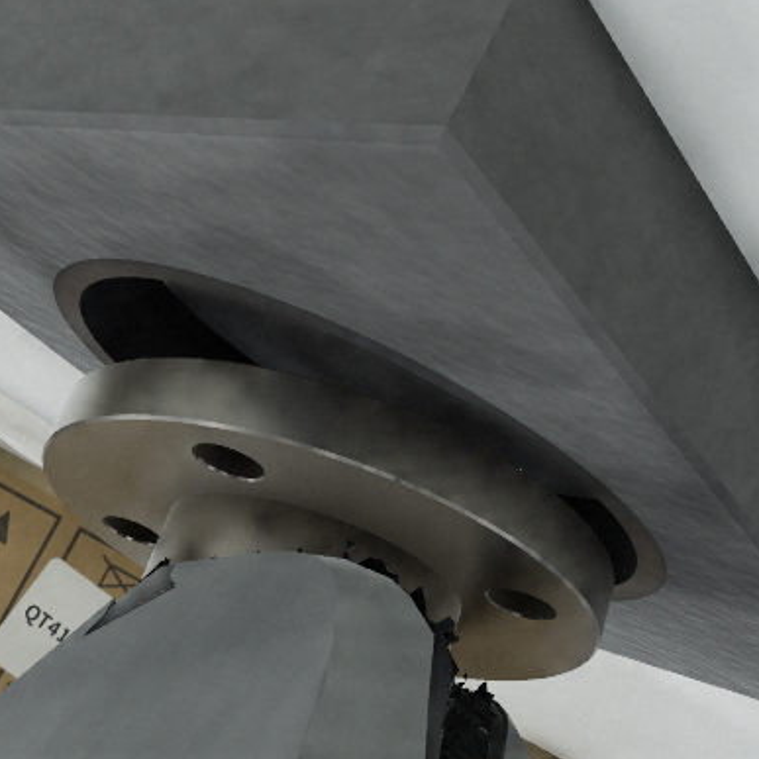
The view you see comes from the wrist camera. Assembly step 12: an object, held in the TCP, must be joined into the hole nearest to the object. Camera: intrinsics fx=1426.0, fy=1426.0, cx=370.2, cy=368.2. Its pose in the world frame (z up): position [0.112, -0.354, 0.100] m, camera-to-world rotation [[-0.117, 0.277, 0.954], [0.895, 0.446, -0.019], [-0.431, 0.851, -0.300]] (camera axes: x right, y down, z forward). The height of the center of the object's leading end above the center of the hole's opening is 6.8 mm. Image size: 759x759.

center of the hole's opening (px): (350, 446)
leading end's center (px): (334, 508)
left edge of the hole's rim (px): (80, 311)
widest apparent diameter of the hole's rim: 619 px
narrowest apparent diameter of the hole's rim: 157 px
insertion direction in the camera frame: [0.43, -0.85, 0.30]
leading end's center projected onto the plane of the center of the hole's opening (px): (363, 449)
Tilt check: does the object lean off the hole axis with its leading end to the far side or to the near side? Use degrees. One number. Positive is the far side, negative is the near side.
8
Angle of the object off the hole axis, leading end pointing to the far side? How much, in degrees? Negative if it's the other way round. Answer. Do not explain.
8
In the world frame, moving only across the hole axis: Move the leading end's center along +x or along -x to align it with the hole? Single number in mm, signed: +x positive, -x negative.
1
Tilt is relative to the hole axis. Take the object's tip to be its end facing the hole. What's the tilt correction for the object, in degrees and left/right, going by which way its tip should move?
6° right
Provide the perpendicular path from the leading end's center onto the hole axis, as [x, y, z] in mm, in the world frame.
[1.2, -1.3, 0.0]
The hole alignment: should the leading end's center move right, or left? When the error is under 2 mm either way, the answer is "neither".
neither
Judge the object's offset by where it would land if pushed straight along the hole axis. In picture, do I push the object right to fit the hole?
No
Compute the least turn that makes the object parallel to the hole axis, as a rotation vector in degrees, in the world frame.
[6, 8, 0]
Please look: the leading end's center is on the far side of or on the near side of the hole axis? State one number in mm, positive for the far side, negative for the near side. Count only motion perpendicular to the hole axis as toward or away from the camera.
-1
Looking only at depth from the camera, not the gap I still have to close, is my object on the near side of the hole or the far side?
It's on the near side.
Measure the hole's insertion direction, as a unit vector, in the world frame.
[0.00, 0.00, -1.00]
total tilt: 11°
